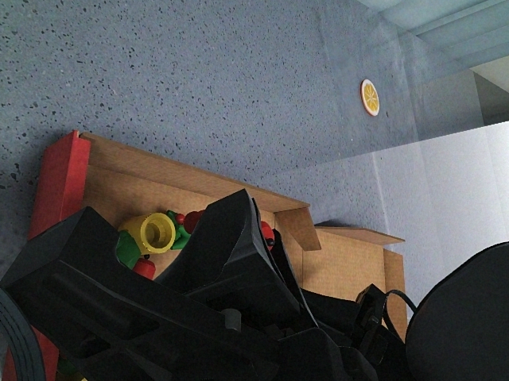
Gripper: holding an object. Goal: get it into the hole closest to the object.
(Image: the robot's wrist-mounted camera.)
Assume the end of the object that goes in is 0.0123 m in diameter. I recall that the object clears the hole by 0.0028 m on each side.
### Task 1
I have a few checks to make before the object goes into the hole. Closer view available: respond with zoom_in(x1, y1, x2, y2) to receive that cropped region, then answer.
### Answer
zoom_in(80, 160, 210, 290)
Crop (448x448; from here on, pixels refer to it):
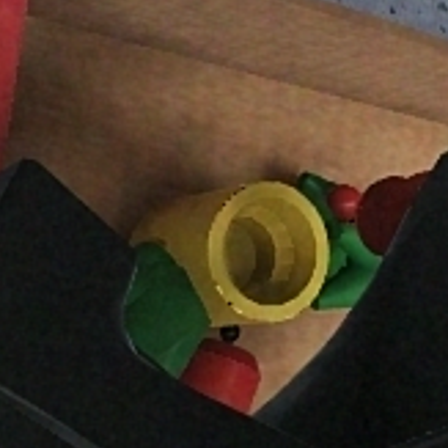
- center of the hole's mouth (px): (271, 250)
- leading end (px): (385, 215)
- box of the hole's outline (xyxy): [223, 197, 316, 305]
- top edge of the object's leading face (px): (385, 175)
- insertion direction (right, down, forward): [-0.74, 0.15, 0.66]
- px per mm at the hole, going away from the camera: 5.0
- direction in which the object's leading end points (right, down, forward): [-0.70, -0.09, 0.71]
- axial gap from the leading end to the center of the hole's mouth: 35.6 mm
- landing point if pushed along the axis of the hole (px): (252, 235)

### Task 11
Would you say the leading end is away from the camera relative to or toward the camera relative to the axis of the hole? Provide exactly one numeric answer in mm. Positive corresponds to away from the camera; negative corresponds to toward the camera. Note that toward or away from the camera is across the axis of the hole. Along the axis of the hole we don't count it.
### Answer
-3.3

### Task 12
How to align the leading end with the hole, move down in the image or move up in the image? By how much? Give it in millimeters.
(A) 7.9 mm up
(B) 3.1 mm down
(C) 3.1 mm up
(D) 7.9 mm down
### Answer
B

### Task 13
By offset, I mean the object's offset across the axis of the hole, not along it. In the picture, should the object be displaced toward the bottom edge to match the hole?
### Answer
Yes
